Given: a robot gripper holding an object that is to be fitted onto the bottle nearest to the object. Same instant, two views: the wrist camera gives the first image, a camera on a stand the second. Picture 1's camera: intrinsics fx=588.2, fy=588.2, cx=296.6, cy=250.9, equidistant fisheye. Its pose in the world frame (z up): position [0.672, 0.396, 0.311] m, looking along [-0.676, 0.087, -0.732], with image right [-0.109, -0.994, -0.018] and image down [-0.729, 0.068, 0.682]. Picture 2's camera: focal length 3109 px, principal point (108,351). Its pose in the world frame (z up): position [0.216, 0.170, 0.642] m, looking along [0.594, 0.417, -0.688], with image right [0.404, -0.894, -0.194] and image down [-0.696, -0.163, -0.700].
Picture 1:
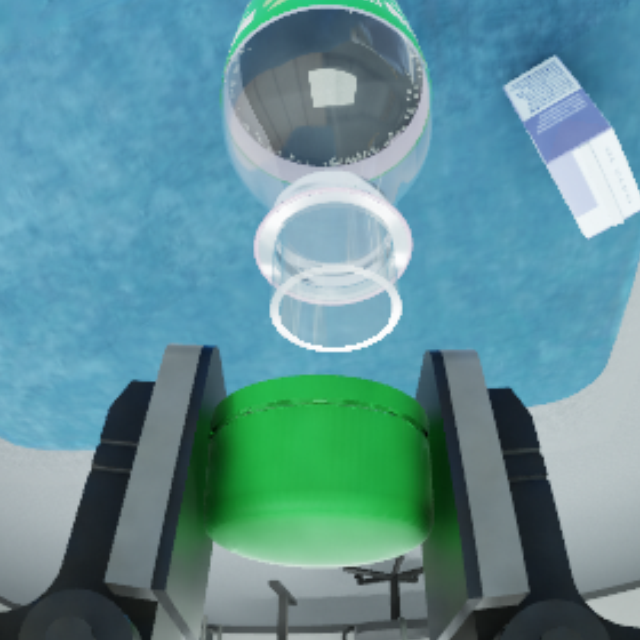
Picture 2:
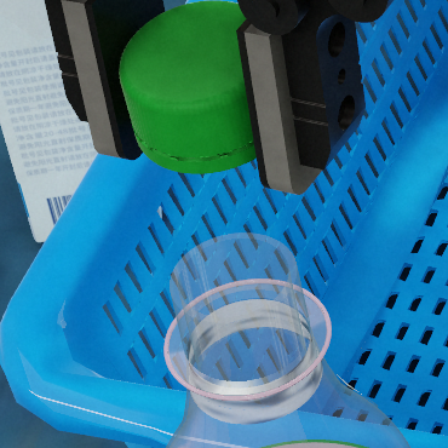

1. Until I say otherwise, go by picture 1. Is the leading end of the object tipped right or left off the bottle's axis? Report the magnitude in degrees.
right, 1 degree
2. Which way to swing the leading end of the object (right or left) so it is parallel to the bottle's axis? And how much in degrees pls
left, 1 degree
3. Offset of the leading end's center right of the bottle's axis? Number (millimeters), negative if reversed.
-3.0
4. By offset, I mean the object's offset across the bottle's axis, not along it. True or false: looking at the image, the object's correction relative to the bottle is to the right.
True
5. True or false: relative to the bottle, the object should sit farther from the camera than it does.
True
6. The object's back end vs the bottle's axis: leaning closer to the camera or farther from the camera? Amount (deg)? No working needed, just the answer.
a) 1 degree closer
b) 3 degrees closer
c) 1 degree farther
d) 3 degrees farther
d
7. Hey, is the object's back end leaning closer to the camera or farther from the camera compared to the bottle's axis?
farther
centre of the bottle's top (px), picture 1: (335,312)
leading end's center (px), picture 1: (319,429)
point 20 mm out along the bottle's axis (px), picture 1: (338,401)
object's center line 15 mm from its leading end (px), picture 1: (318,530)
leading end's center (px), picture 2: (214,116)
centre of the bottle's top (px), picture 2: (232,277)
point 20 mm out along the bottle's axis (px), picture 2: (215,200)
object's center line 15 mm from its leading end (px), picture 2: (197,57)
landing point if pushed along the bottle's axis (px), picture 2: (242,237)
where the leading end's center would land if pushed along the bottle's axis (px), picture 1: (318,273)
